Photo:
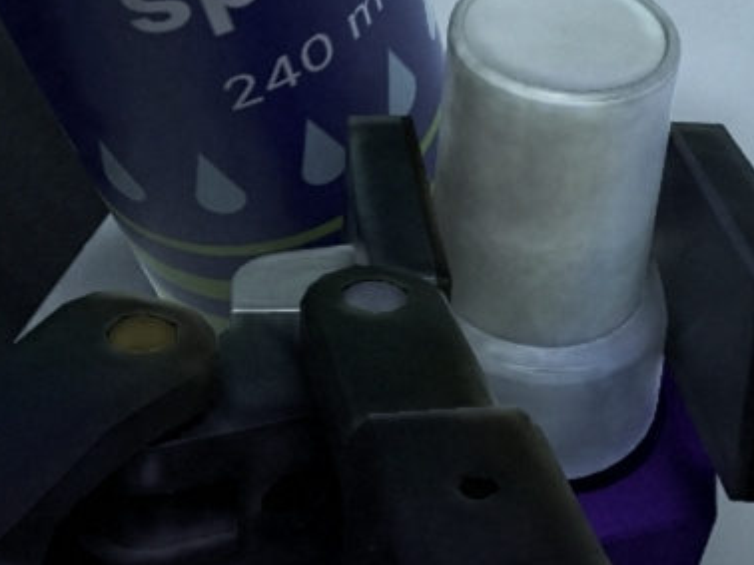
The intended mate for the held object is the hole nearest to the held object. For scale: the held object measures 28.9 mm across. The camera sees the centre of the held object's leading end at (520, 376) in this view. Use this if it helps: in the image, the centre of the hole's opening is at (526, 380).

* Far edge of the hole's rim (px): (548, 286)
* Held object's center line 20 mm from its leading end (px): (538, 241)
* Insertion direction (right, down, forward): [-0.05, 0.82, 0.58]
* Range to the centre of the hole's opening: 18.5 cm
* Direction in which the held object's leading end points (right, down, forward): [0.01, 0.83, 0.56]
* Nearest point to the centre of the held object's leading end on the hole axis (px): (529, 367)
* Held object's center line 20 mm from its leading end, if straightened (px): (551, 244)
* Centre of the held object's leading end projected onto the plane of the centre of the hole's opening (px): (517, 389)
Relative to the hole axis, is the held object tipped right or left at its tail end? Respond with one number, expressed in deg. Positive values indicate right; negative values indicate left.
-4
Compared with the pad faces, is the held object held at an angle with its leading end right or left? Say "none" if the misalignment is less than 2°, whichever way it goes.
none
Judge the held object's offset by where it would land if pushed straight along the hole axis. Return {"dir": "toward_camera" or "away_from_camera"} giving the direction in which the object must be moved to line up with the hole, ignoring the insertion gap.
{"dir": "away_from_camera"}
